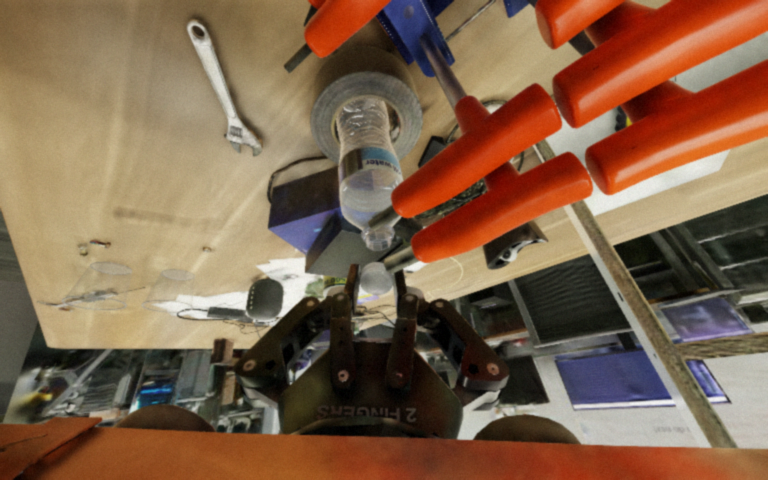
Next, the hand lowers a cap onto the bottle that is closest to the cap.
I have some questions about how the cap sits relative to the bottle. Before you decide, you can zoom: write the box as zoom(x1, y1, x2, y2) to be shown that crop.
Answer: zoom(310, 200, 410, 300)
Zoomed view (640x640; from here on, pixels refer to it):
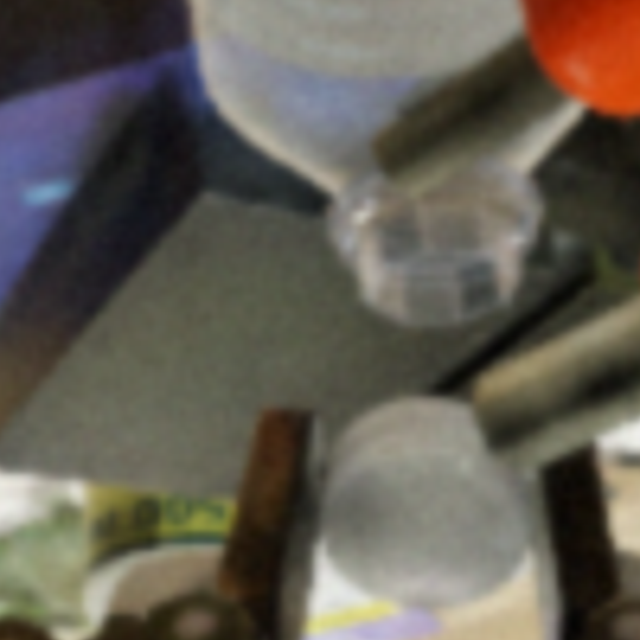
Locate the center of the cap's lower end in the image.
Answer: (428, 480)
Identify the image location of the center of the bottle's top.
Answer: (441, 287)
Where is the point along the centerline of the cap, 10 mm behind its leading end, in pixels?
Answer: (426, 534)
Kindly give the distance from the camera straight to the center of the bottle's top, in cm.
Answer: 22.2 cm
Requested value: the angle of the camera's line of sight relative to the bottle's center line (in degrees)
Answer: 61
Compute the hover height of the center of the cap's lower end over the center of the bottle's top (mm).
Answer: 26.7
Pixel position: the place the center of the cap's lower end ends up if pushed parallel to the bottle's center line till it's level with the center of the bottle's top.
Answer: (409, 297)
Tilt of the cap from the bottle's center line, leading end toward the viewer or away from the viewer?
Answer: Away
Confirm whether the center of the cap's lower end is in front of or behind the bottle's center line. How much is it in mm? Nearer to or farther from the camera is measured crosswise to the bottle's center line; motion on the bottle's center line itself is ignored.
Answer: 1.8 mm behind
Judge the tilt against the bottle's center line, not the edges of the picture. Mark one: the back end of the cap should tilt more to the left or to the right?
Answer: right
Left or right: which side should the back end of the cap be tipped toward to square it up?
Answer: Right
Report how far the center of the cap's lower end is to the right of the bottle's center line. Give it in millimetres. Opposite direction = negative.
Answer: -4.5
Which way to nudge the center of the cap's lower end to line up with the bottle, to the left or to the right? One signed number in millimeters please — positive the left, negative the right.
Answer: -4.5
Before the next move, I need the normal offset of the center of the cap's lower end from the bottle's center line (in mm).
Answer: 4.8
